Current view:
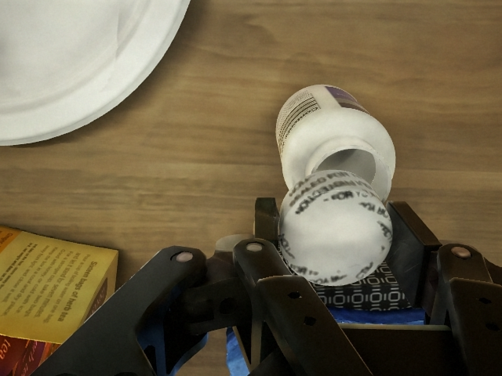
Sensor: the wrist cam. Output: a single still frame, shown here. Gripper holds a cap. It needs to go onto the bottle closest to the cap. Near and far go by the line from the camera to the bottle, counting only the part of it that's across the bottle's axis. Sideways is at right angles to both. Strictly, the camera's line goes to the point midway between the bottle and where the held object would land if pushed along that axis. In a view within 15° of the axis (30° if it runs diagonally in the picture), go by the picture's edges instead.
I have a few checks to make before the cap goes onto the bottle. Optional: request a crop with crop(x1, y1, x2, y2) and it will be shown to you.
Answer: crop(200, 126, 450, 376)
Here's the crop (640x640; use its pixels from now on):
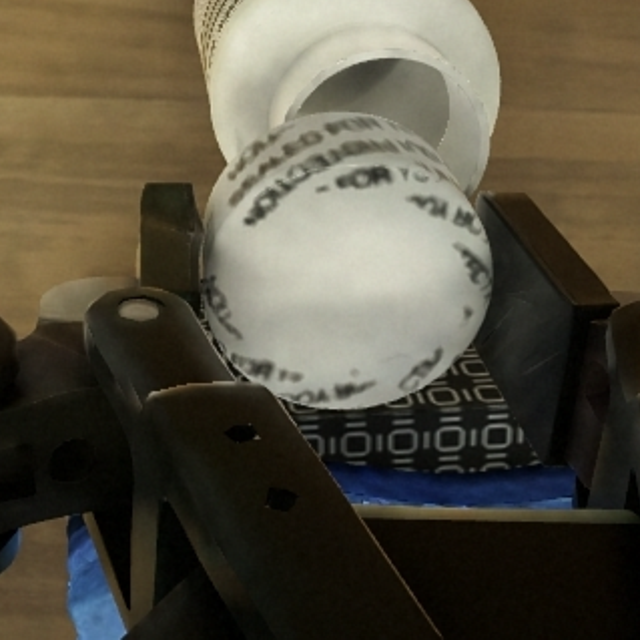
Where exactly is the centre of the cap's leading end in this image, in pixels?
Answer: (332, 229)
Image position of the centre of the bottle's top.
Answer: (383, 151)
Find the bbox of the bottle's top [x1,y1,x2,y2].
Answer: [275, 48, 490, 248]
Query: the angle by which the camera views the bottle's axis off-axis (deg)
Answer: 25
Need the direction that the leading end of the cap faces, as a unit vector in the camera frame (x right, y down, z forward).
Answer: [0.00, -0.43, 0.90]
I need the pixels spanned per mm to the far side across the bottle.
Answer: 6.3
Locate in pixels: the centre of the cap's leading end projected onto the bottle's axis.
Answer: (387, 159)
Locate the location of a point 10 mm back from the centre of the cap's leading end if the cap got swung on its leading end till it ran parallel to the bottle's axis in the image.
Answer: (343, 261)
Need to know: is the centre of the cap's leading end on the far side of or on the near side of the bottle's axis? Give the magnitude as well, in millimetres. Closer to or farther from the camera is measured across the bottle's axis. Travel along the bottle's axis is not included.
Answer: 6.8 mm to the far side
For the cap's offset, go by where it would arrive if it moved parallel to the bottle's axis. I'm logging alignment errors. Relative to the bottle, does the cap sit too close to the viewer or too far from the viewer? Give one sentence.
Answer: It sits too far from the viewer.
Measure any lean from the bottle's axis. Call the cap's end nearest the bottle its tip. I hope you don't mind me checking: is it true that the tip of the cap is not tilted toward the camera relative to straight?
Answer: No
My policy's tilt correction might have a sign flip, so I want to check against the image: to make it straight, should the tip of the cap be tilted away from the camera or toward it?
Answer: The tip should be tilted away from the camera.
